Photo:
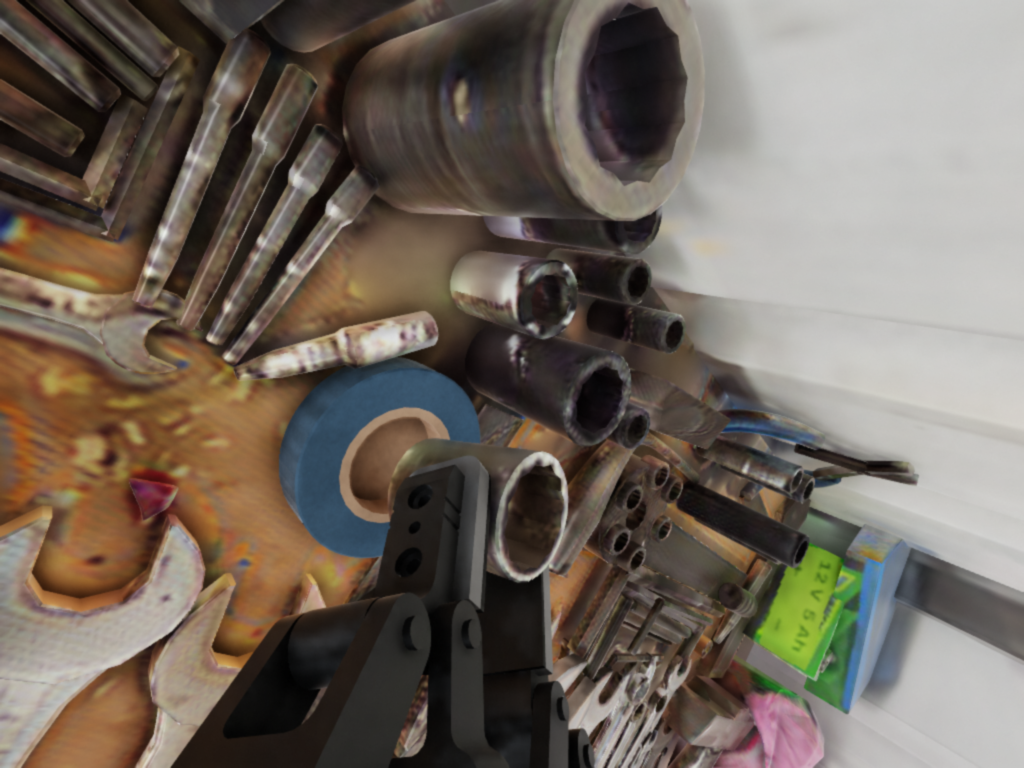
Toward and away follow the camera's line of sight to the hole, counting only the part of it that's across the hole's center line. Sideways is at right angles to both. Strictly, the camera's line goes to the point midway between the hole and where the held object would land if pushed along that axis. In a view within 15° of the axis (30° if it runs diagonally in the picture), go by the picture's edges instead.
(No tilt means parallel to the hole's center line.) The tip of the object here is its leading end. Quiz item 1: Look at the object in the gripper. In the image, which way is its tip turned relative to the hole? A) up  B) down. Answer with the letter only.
B
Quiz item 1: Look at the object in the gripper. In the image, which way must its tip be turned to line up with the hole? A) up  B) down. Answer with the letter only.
A
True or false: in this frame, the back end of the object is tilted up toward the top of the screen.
True
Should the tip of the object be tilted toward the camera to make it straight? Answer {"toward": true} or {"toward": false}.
{"toward": false}
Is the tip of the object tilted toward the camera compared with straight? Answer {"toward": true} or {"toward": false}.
{"toward": true}
